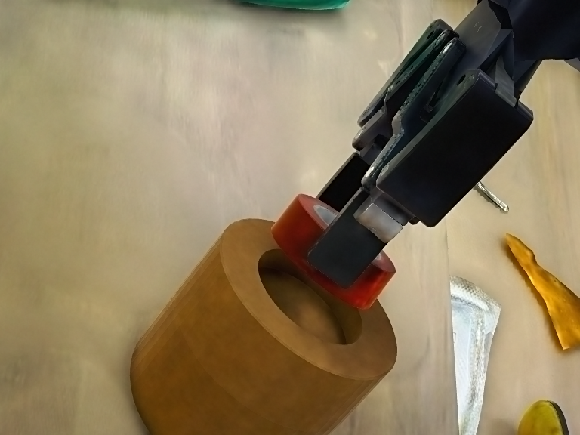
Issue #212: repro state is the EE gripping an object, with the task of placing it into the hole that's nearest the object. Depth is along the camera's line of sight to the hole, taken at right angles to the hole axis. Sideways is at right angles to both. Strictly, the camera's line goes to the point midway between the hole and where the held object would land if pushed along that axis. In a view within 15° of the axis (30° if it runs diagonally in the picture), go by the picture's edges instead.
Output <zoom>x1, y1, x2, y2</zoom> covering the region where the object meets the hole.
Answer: <zoom>200, 200, 390, 390</zoom>
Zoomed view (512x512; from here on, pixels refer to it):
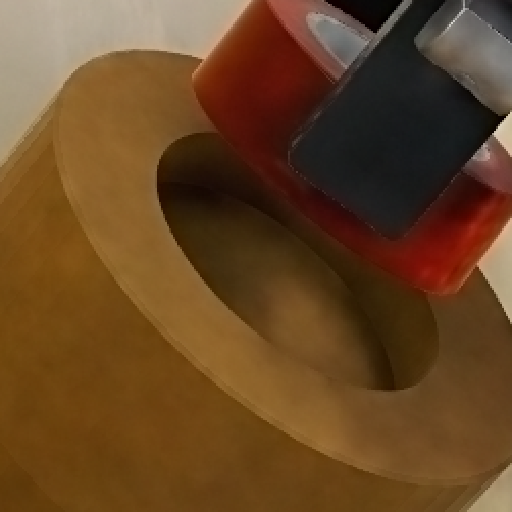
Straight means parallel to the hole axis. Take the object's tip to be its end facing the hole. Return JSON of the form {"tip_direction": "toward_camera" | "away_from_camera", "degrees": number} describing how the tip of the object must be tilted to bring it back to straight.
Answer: {"tip_direction": "away_from_camera", "degrees": 15}
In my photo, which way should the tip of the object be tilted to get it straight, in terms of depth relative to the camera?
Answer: Away from the camera
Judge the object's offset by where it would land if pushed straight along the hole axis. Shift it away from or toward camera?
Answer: Toward
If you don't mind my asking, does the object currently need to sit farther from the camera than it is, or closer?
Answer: closer
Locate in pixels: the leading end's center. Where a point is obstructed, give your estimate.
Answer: x=323, y=182
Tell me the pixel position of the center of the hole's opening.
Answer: x=299, y=257
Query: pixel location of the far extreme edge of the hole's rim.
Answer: x=351, y=197
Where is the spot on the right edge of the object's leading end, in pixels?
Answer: x=457, y=293
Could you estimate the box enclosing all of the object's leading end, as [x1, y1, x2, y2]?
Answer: [188, 73, 456, 297]
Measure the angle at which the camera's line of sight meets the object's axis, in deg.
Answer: 78 deg
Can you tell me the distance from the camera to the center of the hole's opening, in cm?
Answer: 62.3 cm
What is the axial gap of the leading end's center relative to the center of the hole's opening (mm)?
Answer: 10.2 mm
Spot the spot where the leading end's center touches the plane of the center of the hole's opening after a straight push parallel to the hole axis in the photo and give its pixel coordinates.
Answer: x=285, y=227
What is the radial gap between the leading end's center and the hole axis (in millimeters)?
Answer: 6.5 mm
